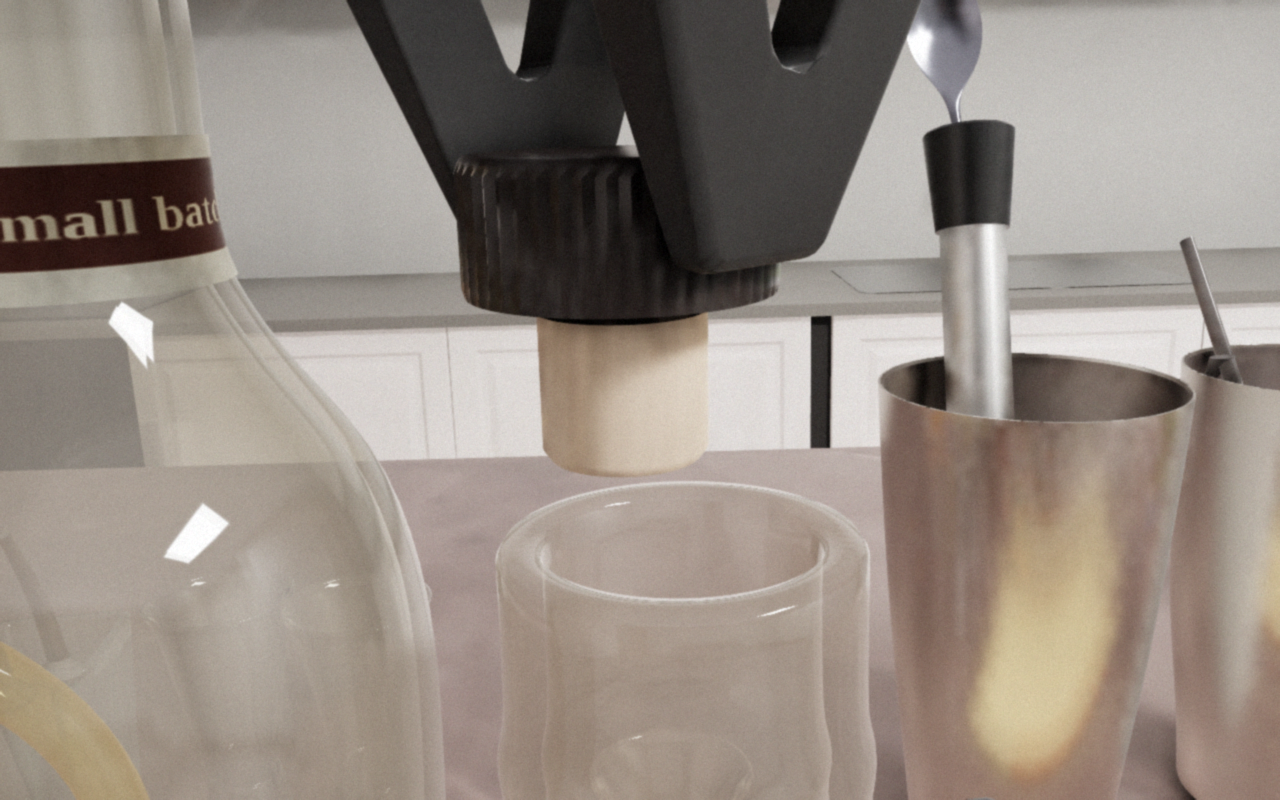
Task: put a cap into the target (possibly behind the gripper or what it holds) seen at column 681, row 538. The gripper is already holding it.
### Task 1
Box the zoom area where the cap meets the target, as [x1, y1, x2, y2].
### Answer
[180, 0, 970, 790]
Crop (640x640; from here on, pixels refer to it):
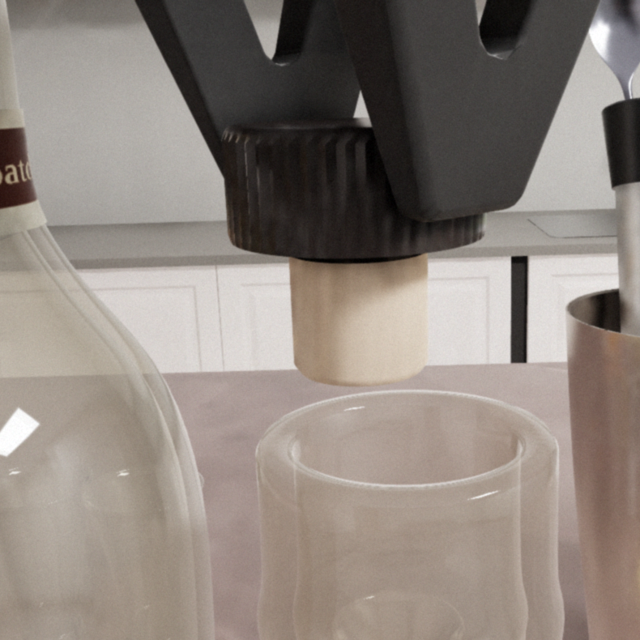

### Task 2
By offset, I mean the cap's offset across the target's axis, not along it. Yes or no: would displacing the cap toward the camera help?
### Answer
Yes

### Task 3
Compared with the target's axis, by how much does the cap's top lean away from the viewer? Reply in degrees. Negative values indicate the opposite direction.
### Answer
-1

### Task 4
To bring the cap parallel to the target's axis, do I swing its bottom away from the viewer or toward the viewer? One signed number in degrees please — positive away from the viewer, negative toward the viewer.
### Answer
-1

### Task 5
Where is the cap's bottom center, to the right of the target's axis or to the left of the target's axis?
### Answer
Left

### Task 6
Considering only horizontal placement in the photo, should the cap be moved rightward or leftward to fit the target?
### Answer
It should be moved rightward.
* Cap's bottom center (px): [361, 366]
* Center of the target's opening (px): [406, 436]
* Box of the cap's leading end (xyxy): [294, 347, 428, 388]
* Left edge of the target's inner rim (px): [291, 439]
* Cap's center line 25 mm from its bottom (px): [355, 144]
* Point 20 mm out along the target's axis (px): [401, 237]
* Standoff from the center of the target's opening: 3 mm
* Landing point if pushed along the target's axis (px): [362, 393]
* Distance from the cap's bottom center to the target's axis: 15 mm
